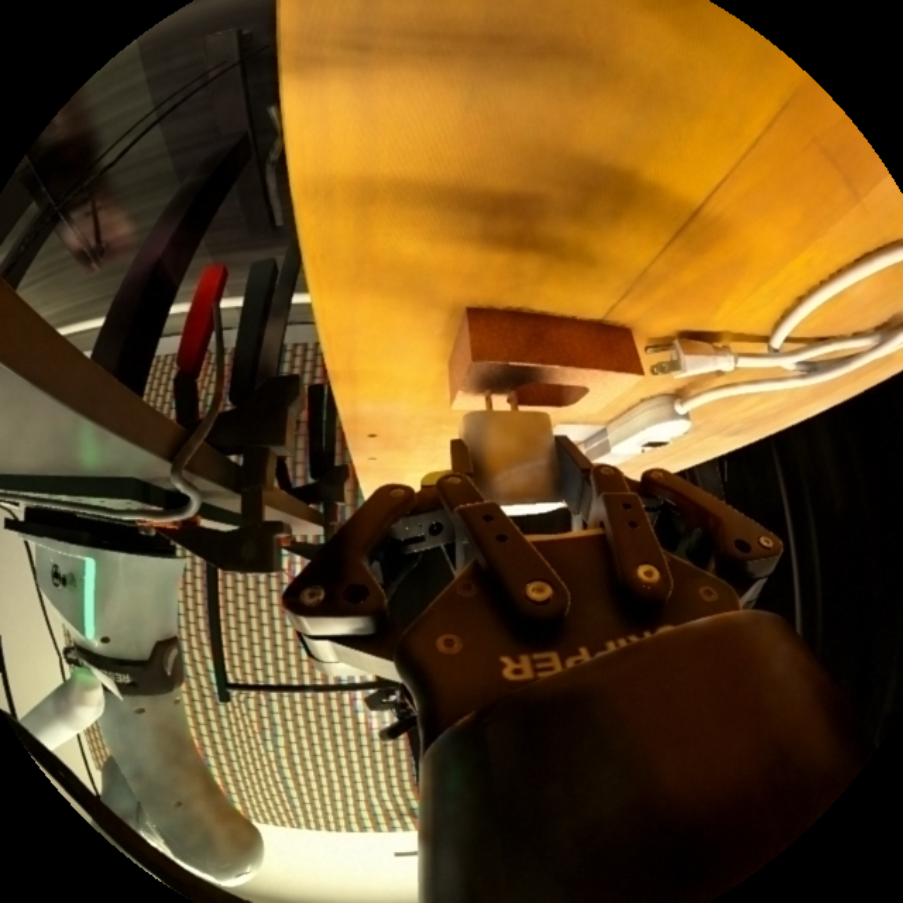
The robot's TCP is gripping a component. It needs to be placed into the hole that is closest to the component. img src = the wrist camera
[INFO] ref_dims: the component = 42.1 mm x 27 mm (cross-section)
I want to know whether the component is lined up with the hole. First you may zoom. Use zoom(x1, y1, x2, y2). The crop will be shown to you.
zoom(330, 270, 660, 600)
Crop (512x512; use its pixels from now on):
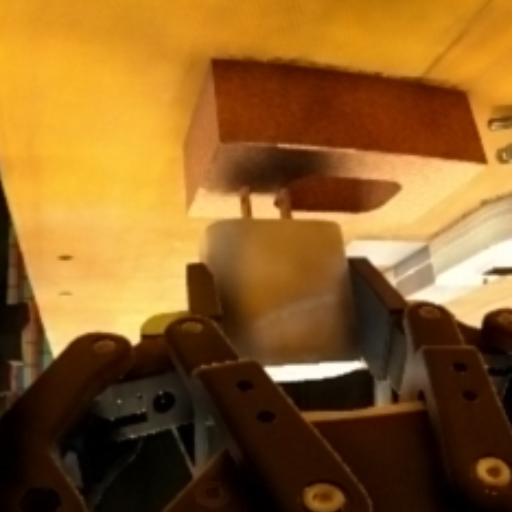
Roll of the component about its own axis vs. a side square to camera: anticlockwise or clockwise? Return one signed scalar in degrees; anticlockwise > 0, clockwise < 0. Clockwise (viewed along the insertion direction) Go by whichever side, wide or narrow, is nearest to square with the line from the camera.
-21
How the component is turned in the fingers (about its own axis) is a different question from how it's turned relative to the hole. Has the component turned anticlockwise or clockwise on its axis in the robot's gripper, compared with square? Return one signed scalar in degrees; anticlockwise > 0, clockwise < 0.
-10
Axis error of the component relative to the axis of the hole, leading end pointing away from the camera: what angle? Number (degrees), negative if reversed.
1
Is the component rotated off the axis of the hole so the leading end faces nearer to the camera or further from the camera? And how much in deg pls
further, 1°
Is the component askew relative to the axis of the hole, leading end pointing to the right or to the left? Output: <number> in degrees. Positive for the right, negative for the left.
-1
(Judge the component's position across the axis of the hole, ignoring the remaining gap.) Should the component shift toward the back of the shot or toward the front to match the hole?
Toward the back
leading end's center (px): [263, 189]
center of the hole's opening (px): [338, 196]
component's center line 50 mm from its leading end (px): [282, 347]
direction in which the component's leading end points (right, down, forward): [-0.07, -0.95, 0.30]
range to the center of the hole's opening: 19.5 cm
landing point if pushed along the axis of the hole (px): [262, 179]
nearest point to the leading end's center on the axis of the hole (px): [339, 205]
